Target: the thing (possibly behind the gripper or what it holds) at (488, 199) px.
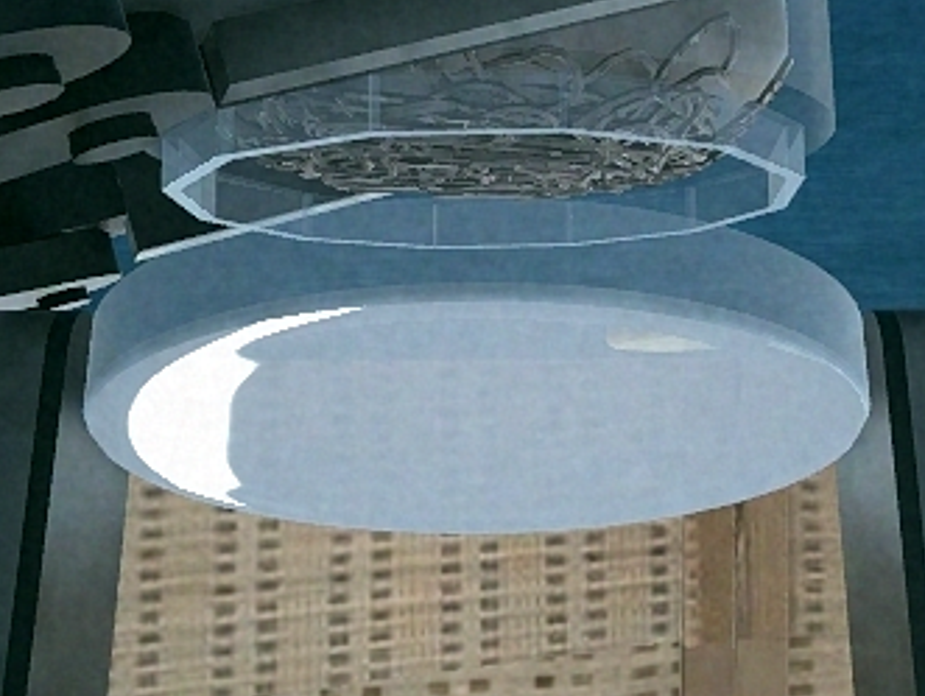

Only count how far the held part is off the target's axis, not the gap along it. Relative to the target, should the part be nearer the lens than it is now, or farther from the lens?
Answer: Farther

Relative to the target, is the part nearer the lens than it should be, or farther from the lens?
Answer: Nearer

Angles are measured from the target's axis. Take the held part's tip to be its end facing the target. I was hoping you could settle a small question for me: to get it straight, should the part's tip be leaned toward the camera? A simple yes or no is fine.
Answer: Yes

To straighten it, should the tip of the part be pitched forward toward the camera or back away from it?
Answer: The tip should be pitched forward toward the camera.
